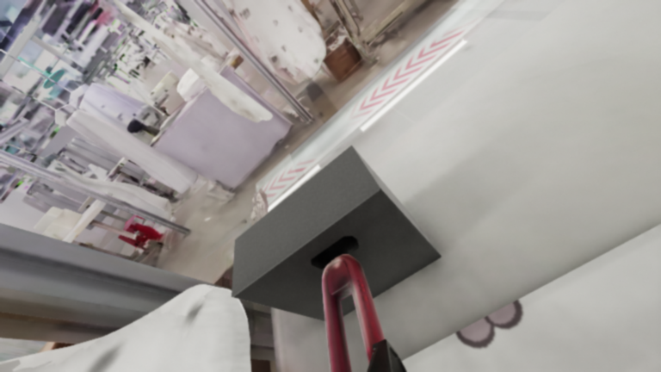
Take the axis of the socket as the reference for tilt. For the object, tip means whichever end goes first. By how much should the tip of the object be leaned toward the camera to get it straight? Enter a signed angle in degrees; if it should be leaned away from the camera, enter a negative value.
5.7°
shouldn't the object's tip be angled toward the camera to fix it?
yes
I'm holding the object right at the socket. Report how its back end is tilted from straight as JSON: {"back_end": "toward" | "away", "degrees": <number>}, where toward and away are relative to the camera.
{"back_end": "toward", "degrees": 5.7}
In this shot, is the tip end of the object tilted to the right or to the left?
It's tilted to the right.
